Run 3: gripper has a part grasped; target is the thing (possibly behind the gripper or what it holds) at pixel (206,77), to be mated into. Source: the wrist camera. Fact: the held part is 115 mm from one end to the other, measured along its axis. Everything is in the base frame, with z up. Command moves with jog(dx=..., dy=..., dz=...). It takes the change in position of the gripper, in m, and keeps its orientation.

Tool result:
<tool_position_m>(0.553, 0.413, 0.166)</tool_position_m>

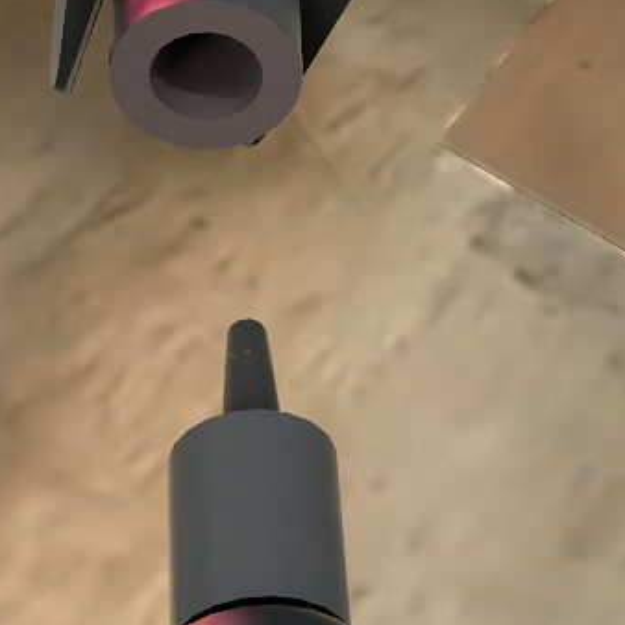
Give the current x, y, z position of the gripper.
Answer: (0.553, 0.413, 0.166)
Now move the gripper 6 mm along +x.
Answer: jog(dx=0.006, dy=0.000, dz=0.000)
